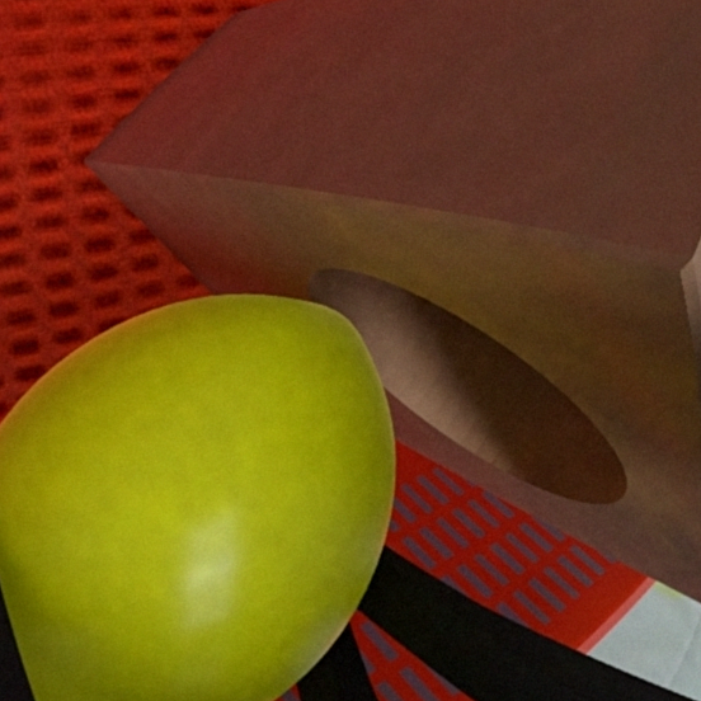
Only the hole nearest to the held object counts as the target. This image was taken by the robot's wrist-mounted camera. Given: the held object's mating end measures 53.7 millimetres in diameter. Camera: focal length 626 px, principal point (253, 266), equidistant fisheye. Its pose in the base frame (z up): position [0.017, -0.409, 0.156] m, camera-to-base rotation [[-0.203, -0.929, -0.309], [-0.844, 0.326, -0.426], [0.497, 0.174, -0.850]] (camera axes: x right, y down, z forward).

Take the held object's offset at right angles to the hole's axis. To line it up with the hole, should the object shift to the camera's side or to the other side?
the other side
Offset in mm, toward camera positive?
5.8 mm
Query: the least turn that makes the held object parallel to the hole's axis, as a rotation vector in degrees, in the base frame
[1, 0, -1]
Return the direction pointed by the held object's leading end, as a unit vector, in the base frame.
[0.51, -0.86, 0.02]
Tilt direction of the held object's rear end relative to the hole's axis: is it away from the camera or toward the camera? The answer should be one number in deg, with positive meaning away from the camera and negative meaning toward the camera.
1
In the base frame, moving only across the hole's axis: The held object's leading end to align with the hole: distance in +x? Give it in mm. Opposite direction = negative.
-16.2
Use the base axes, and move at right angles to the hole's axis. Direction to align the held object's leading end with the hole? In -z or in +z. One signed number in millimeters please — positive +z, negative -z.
10.9
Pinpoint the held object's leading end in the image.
(343, 317)
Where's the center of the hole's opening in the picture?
(458, 398)
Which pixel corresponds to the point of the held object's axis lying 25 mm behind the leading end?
(231, 455)
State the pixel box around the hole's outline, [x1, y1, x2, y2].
[308, 268, 626, 504]
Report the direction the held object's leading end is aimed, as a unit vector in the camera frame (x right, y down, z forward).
[0.63, -0.75, 0.20]
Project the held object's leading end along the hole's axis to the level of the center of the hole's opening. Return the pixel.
(352, 305)
